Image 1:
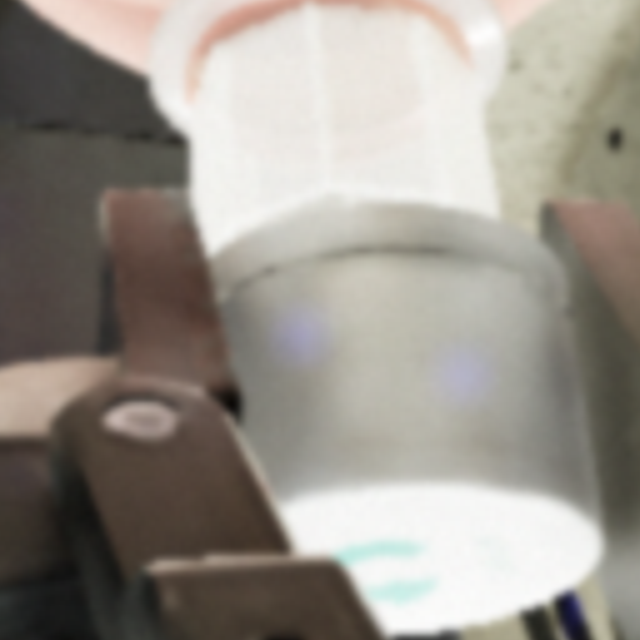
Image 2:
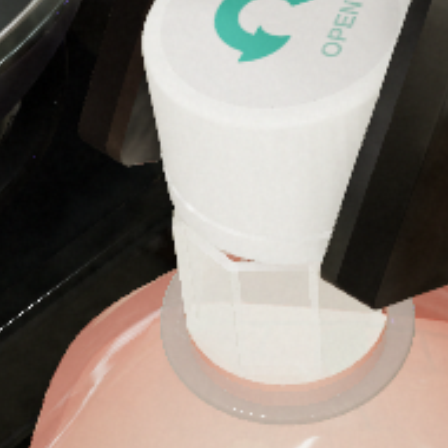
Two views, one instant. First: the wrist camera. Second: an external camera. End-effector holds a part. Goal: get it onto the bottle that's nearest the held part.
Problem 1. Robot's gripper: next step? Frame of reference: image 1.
Swing the part's tail end 4.0° toward the camera, pivoting on its leading end. Move the part 2 mm left and 2 mm away from the camera. Then slide it straight on.
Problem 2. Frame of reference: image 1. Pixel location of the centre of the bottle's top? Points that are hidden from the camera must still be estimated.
(349, 271)
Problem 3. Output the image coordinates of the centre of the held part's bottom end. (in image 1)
(372, 296)
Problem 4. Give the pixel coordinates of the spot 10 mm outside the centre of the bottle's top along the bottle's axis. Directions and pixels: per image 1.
(362, 374)
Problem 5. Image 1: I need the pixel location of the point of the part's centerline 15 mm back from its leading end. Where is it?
(392, 467)
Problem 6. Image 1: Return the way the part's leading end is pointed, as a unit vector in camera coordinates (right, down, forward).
[-0.01, -0.77, 0.64]
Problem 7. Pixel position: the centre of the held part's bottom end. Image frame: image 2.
(296, 159)
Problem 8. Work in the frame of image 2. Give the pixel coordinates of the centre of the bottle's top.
(276, 193)
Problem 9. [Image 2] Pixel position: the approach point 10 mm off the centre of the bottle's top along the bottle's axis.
(272, 134)
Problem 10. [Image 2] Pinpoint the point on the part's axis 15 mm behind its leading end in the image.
(285, 71)
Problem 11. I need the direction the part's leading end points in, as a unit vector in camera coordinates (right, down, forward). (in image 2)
[0.20, 0.63, 0.75]
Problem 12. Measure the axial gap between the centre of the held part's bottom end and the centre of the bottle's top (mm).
4
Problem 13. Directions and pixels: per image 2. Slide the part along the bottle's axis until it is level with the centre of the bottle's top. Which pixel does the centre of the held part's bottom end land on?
(298, 184)
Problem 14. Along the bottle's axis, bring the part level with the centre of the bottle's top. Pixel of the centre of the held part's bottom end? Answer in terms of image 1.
(366, 253)
